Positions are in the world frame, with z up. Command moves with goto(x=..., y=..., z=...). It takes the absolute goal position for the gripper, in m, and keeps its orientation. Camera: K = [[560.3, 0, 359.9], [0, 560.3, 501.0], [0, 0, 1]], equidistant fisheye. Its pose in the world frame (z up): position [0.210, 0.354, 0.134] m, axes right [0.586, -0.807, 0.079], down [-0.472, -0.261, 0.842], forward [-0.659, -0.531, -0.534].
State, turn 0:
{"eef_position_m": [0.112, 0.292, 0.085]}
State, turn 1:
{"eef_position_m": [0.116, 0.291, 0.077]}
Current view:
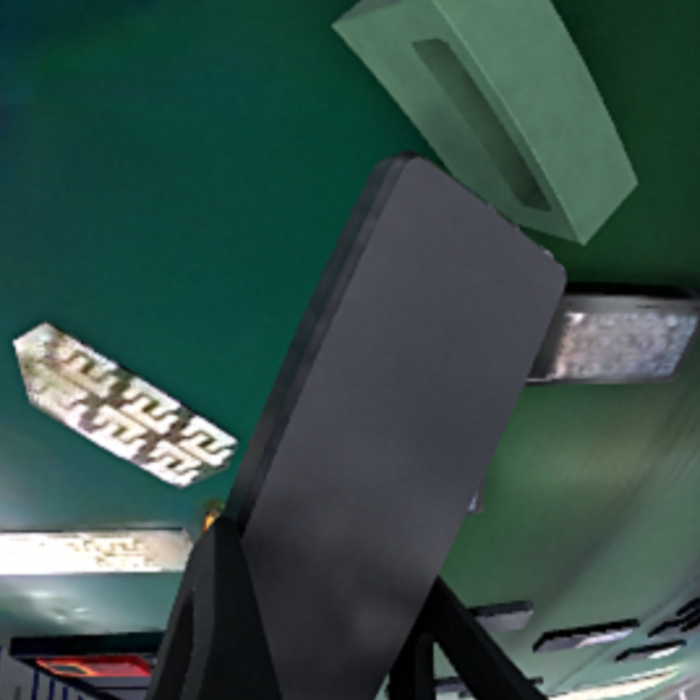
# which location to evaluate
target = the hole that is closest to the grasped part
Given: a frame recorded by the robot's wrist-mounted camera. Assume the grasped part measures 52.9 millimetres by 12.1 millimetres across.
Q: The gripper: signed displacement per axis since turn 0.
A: [0.004, -0.001, -0.008]
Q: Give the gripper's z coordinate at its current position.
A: 0.077
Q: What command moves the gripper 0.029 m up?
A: goto(x=0.116, y=0.291, z=0.106)
